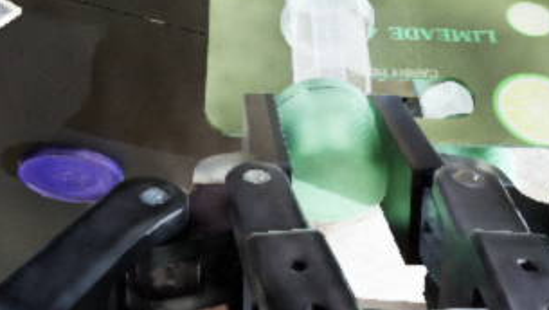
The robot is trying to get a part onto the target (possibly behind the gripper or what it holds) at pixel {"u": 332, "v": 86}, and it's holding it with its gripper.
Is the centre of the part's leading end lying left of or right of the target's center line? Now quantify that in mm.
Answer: 3.9 mm left

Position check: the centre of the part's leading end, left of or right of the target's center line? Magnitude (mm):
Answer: 3.9 mm left

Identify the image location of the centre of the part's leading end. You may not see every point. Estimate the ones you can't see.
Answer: (318, 114)

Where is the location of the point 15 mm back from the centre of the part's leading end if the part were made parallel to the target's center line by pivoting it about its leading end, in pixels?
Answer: (322, 171)

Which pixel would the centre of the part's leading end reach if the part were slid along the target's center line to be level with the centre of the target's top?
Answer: (316, 86)

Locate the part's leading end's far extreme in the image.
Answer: (322, 148)

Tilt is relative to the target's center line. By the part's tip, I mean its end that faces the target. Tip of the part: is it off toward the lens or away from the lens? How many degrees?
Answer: Away from the lens, 13°

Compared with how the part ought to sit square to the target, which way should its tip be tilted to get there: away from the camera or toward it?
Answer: Toward it

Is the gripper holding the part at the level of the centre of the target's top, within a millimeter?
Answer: No

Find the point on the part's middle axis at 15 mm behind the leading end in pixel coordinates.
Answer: (328, 162)

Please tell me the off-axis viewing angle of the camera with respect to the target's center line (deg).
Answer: 57
